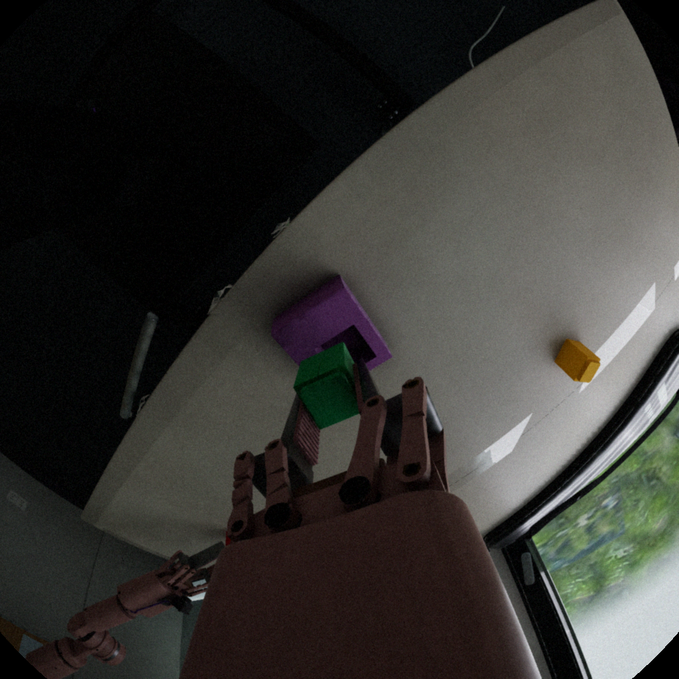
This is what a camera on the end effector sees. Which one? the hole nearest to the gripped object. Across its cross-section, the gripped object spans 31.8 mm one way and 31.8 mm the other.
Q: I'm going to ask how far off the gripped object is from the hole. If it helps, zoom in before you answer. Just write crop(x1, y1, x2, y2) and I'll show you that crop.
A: crop(260, 270, 410, 420)
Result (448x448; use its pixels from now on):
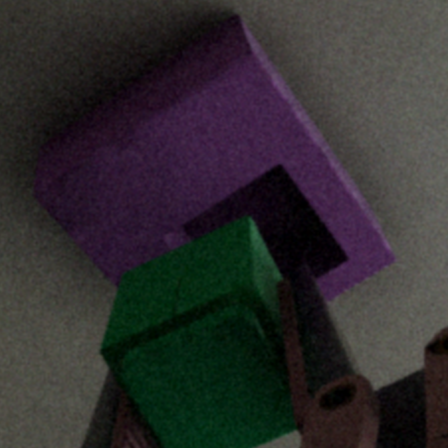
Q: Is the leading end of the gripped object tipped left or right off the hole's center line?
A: Right
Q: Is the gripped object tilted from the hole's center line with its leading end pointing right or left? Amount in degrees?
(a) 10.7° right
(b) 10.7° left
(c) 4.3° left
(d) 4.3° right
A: d
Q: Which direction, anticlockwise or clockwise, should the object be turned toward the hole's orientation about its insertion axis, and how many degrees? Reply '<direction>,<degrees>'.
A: anticlockwise,7.6
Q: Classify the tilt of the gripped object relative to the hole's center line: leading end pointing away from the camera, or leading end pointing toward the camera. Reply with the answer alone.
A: Away
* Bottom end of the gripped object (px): (216, 303)
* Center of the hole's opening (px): (258, 248)
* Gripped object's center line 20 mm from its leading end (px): (215, 342)
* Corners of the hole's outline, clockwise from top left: (162, 237), (280, 163), (349, 259), (238, 325)
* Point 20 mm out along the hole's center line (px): (270, 296)
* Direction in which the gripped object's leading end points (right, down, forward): [0.00, -0.30, 0.95]
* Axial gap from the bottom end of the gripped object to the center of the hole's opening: 19.9 mm
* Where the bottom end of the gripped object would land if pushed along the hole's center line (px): (208, 255)
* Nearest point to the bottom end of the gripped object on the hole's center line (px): (270, 296)
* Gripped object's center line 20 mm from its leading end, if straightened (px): (226, 360)
